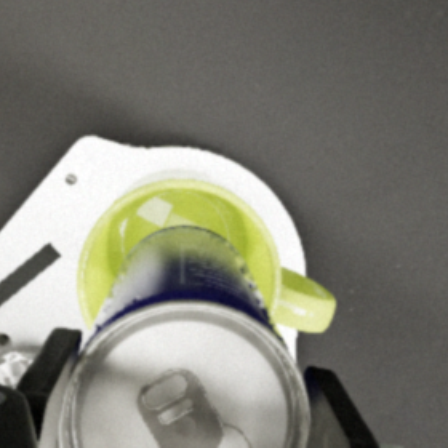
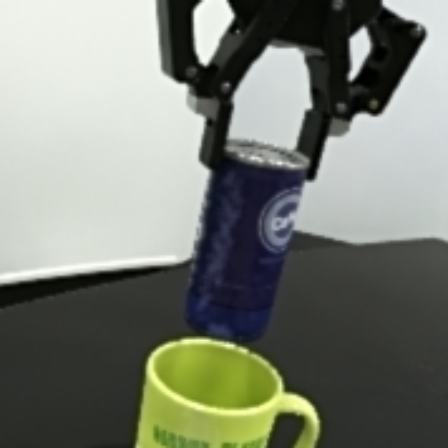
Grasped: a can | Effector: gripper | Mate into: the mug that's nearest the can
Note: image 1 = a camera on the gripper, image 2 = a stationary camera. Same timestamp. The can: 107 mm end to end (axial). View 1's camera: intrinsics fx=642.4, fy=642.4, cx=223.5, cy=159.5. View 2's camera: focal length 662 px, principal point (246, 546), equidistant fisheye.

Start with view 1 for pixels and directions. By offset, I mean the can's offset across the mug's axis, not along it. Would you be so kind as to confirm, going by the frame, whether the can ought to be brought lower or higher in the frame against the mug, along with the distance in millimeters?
Lower, 4 mm

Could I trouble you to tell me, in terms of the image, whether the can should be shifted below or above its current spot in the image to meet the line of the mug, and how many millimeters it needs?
Below, 4 mm

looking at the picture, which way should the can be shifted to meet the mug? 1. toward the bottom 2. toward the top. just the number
1
